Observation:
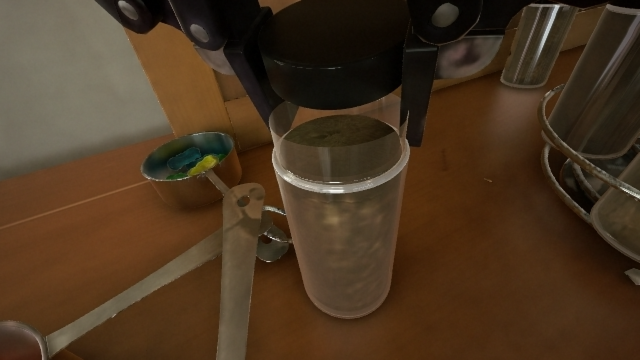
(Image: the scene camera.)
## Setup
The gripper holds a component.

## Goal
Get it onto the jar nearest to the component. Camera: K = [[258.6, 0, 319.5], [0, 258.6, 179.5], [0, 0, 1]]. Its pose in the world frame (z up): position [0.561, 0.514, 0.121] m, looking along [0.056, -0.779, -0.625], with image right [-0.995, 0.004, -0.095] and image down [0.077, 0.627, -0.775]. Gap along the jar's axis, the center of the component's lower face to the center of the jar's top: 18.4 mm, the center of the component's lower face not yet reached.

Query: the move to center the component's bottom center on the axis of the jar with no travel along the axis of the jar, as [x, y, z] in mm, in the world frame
[1.8, 15.6, 0.0]
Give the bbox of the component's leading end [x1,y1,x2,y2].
[269, 29, 412, 110]
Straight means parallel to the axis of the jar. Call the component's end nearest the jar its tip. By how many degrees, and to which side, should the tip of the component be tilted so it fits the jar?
2° to the left
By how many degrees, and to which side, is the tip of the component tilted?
2° to the right
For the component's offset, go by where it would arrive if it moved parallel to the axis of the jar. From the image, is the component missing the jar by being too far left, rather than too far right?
No
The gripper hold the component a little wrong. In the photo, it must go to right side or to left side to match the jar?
Left side
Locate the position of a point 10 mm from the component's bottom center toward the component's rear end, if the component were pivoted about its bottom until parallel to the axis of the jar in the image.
[336, 28]
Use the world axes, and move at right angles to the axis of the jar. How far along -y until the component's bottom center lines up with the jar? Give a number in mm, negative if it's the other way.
-16
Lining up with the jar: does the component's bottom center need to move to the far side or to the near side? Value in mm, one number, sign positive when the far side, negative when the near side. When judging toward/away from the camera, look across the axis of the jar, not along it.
-16
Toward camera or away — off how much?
16 mm away from the camera.
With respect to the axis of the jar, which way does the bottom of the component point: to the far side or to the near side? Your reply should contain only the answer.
Far side
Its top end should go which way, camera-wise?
Away from the camera.
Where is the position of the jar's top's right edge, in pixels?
[399, 136]
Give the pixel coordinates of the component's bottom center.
[338, 64]
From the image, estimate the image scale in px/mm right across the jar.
3.2
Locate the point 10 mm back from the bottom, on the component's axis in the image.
[335, 31]
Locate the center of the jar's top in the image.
[338, 140]
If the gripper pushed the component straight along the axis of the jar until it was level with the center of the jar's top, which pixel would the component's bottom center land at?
[340, 117]
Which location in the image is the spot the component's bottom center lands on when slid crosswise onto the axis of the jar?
[335, 80]
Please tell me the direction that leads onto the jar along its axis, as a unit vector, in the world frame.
[0.00, 0.00, -1.00]
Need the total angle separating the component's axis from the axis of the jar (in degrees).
15
